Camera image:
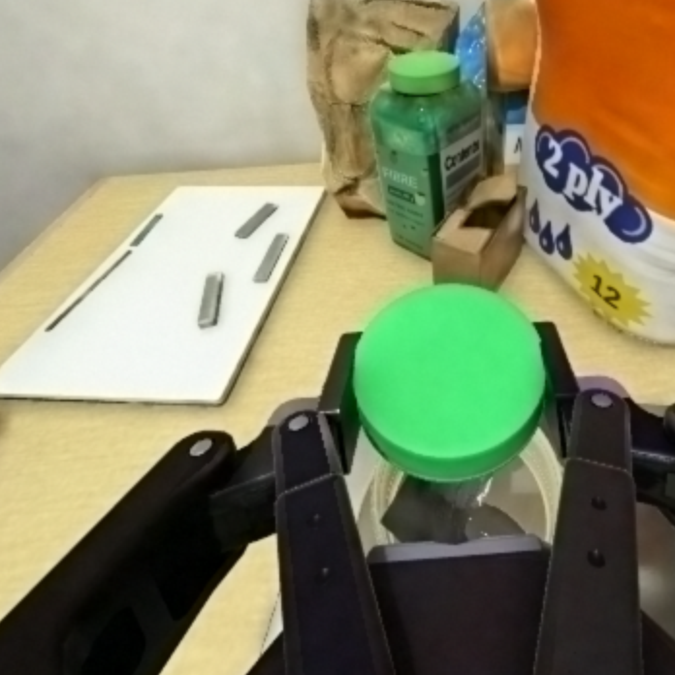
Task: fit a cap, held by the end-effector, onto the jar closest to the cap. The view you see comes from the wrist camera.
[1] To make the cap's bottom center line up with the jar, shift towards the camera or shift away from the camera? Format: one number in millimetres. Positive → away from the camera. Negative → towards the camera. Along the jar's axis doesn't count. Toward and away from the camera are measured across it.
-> -27.3
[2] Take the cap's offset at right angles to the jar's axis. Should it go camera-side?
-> Yes.
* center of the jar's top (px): [467, 478]
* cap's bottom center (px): [450, 378]
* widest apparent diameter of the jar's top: 215 px
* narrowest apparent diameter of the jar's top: 189 px
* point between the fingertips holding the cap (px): [448, 347]
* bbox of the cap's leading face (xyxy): [356, 305, 545, 482]
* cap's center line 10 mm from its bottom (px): [449, 361]
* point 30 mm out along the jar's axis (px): [466, 429]
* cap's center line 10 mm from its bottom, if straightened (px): [449, 361]
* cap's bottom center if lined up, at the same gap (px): [467, 471]
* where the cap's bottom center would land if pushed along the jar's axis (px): [450, 387]
